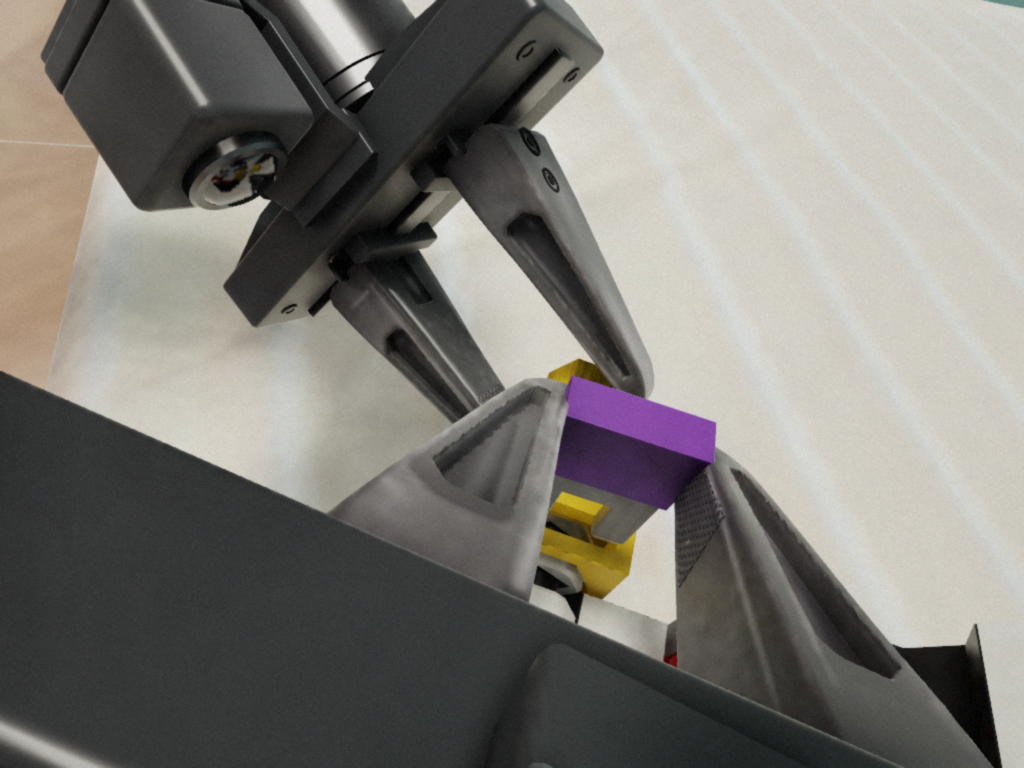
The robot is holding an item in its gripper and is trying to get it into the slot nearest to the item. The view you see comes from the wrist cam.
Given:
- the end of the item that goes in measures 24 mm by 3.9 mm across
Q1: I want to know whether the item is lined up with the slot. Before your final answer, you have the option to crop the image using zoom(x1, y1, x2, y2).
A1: zoom(440, 320, 730, 610)
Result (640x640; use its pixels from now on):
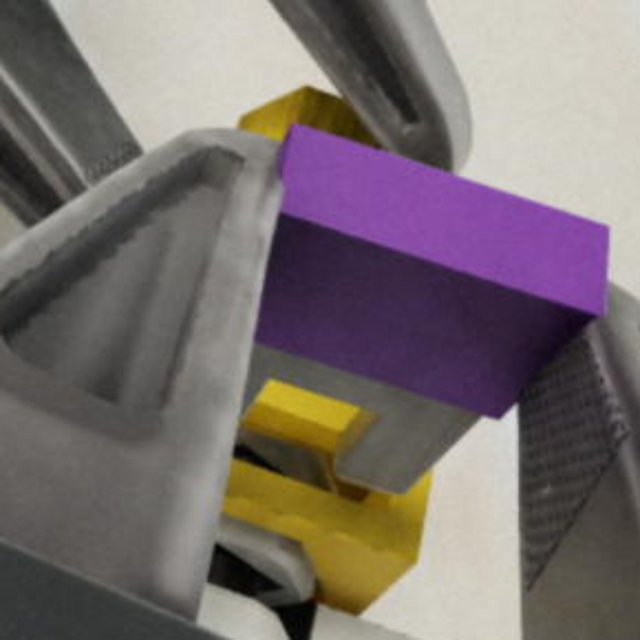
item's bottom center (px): (274, 450)
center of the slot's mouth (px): (275, 440)
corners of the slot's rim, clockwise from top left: (165, 369), (400, 454), (389, 513), (147, 425)
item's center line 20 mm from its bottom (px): (343, 357)
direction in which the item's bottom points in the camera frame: [-0.21, 0.55, 0.80]
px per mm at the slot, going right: 9.9
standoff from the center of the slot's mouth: 5.0 mm
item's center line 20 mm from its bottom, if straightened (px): (343, 353)
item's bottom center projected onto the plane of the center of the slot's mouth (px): (260, 470)

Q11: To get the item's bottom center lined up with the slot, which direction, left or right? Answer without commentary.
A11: right

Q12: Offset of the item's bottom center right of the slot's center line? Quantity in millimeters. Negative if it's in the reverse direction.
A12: -1.7

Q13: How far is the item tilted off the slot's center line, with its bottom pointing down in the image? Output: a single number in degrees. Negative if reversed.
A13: -1

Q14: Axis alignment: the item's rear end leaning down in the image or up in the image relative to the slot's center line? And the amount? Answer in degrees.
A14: down, 1 deg

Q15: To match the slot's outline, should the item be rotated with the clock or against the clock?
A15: with

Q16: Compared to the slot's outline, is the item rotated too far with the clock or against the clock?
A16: against

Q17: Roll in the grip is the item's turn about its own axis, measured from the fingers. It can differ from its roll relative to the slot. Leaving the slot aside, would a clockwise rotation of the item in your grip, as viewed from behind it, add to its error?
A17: No

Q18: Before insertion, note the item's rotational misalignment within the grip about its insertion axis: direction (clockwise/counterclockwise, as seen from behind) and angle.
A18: Counterclockwise, 7°

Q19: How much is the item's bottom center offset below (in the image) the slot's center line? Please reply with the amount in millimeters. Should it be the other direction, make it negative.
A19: 3.3

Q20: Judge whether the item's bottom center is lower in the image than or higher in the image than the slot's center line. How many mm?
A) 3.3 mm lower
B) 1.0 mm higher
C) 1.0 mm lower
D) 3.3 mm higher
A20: A
